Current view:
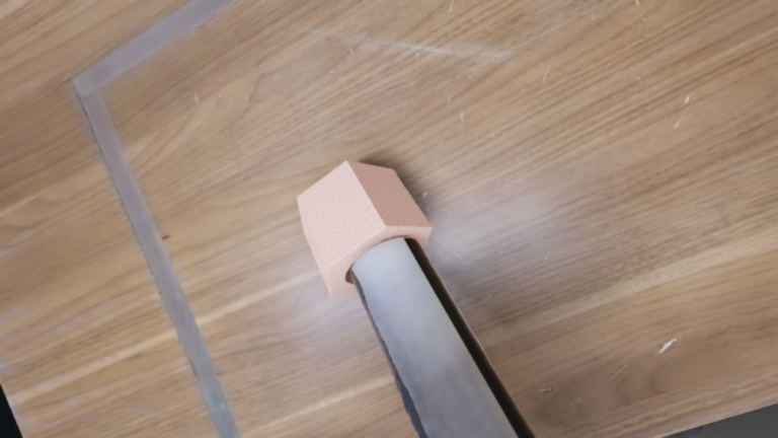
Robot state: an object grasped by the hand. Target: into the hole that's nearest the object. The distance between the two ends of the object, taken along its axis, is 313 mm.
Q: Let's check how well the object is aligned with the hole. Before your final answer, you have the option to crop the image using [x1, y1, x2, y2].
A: [260, 168, 530, 438]
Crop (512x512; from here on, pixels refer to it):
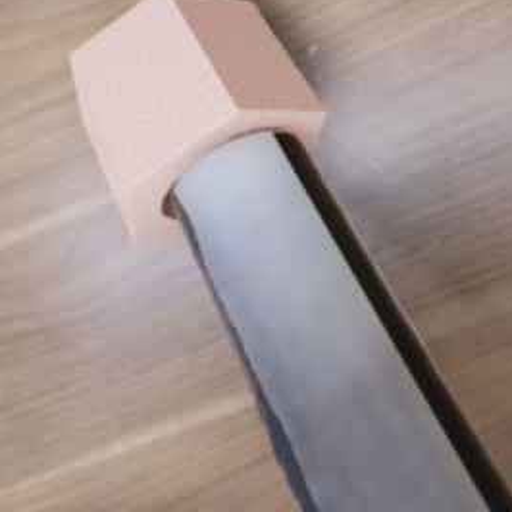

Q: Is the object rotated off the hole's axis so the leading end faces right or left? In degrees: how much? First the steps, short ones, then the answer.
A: Leading end at (236, 171)
50 mm back along its center line: (310, 313)
If it were straight, that would be at (314, 311)
The difference has a component of 4.7 px left
At about 3.52 px/mm, that's 4.7 / 3.52 = 1.3 mm
Its tail end leans asin(1.3 / 50) = 1° that way, so its leading end points right
Answer: Right, 1 degree

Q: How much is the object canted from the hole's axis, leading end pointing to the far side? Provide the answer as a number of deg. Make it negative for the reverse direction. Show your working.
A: If it were straight, the object would be seen about 65° from end-on
It's seen about 65° from end-on
Its tail end leans 65 - 65 = 0°
Answer: 0

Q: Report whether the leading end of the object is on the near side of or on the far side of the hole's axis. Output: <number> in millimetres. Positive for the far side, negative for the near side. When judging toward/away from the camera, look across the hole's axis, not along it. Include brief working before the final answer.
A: Leading end at (236, 171), hole at (229, 180)
Gap along the axis ≈ 1.7 mm
Pushed straight in, it lands at (234, 167)
Its miss has a component of 9.0 px to the near side
Scale that way ≈ 1.27 px/mm
Offset = 9.0 / 1.27 = 7.1 mm
Answer: -7.1

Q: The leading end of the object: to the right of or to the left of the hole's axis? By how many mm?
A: Right, 3.6 mm

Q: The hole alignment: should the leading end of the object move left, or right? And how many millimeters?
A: Left, 3.6 mm
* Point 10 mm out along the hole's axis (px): (242, 204)
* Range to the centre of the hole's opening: 21.1 cm
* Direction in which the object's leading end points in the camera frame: [-0.42, -0.75, 0.51]
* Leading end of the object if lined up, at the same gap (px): (231, 184)
